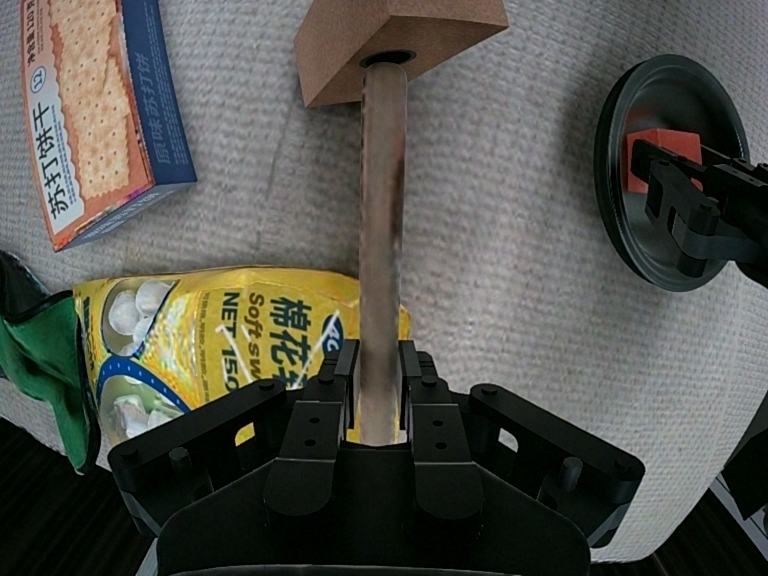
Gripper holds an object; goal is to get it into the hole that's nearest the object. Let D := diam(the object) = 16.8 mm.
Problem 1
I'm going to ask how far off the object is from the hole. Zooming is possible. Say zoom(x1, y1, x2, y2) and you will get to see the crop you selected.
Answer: zoom(290, 30, 490, 230)
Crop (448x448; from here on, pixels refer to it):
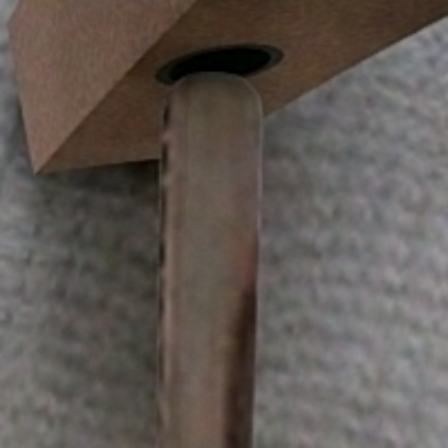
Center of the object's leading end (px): (213, 81)
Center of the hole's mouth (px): (219, 66)
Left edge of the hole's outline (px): (167, 76)
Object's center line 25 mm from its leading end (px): (209, 222)
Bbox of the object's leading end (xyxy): [172, 69, 253, 93]
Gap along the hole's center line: 2.4 mm
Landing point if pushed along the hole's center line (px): (210, 69)
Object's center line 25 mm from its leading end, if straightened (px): (240, 220)
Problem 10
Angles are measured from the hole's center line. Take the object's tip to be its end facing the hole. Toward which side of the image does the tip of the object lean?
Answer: Right
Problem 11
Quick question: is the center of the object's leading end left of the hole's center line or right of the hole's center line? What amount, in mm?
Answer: 1.6 mm left
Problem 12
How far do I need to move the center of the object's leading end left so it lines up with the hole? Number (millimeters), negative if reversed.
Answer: -1.6
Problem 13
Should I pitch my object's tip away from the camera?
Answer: No.
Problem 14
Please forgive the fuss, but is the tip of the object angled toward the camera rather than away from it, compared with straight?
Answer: No
